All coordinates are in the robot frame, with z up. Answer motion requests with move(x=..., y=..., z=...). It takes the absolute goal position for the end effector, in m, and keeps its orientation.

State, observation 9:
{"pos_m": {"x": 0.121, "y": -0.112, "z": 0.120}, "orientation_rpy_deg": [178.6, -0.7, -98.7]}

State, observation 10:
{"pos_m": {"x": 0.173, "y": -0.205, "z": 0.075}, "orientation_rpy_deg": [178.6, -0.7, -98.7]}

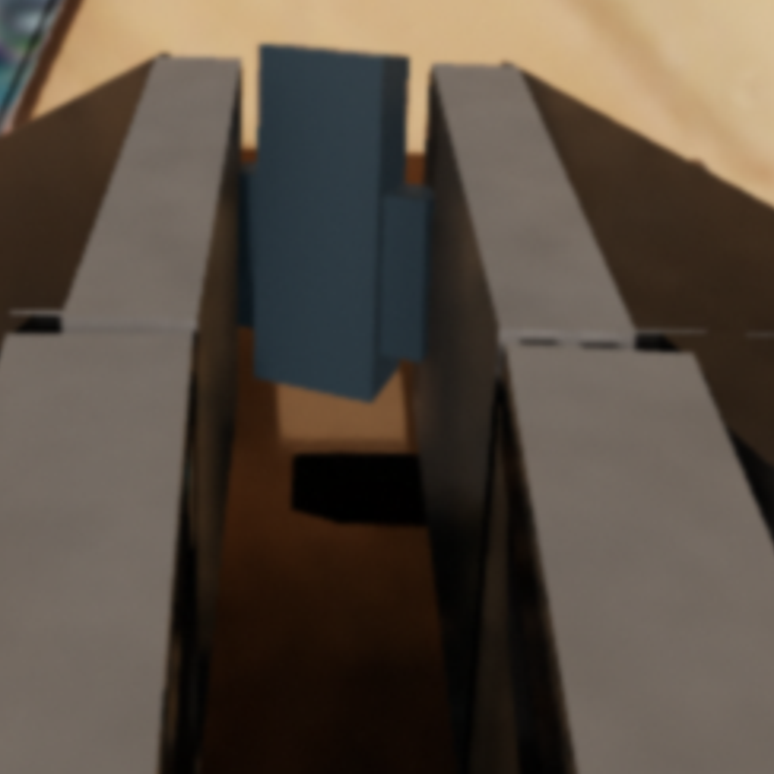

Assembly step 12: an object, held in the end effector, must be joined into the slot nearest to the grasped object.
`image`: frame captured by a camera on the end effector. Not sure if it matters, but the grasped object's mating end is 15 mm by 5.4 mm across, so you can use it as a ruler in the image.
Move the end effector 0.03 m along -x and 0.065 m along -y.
move(x=0.143, y=-0.270, z=0.075)

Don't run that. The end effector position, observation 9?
{"x": 0.121, "y": -0.112, "z": 0.120}

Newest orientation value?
[178.6, -0.7, -98.7]
